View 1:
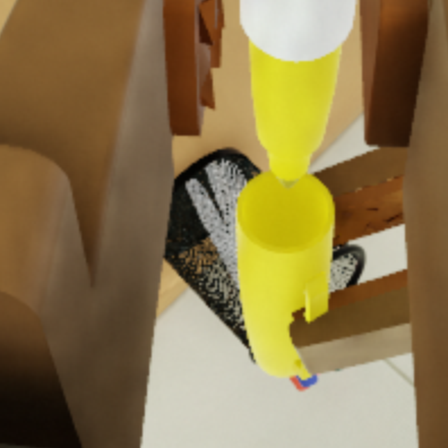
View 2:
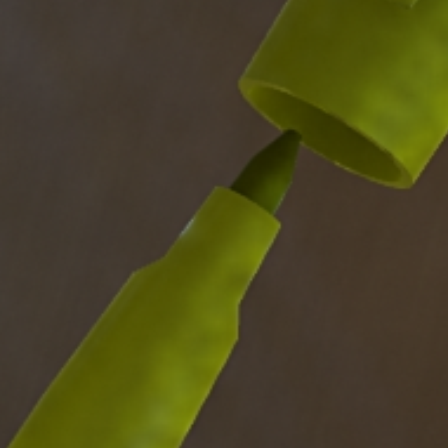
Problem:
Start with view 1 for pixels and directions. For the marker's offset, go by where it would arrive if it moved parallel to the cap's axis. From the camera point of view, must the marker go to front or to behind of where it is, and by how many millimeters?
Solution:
To front, 4 mm
